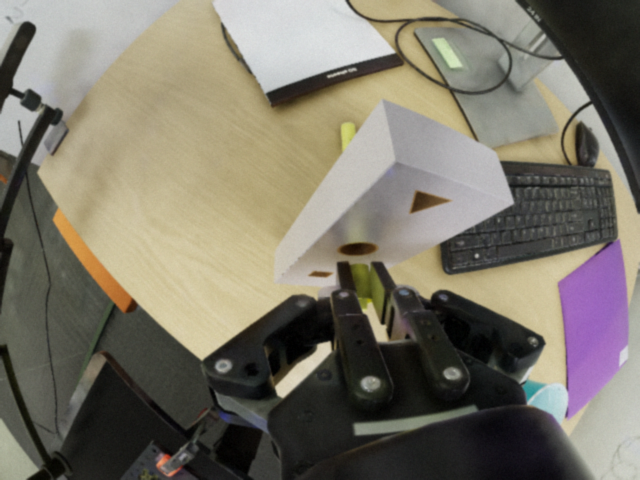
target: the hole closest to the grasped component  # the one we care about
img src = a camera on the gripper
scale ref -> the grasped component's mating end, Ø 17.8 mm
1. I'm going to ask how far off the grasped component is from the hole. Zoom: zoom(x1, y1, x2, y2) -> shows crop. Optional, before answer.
zoom(300, 220, 410, 330)
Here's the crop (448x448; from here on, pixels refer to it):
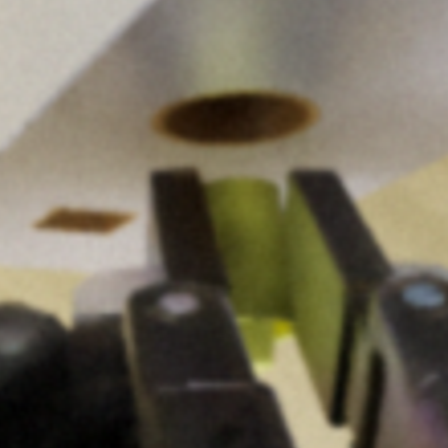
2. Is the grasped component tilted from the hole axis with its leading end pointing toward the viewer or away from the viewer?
Away
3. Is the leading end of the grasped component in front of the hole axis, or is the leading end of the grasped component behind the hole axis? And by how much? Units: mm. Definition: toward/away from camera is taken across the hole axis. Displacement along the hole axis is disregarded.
Behind, 15.1 mm
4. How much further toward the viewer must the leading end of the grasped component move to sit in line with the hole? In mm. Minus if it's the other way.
15.1
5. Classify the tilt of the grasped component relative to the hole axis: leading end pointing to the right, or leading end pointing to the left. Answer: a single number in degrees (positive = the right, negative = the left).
-1
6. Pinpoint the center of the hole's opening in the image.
(235, 120)
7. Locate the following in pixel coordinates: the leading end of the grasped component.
(234, 194)
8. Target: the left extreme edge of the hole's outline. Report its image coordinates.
(160, 125)
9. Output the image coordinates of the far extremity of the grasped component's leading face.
(235, 210)
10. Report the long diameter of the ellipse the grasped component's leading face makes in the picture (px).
94 px
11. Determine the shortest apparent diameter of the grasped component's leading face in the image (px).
33 px
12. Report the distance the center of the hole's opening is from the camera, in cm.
16.6 cm
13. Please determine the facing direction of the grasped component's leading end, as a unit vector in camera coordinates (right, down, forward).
[-0.01, -0.89, 0.45]
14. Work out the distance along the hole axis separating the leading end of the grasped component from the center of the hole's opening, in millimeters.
7.0 mm
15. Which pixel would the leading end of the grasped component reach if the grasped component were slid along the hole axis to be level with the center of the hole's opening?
(231, 151)
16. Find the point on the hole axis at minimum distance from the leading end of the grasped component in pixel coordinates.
(238, 166)
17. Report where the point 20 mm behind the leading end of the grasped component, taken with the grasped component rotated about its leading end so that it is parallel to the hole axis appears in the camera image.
(240, 320)
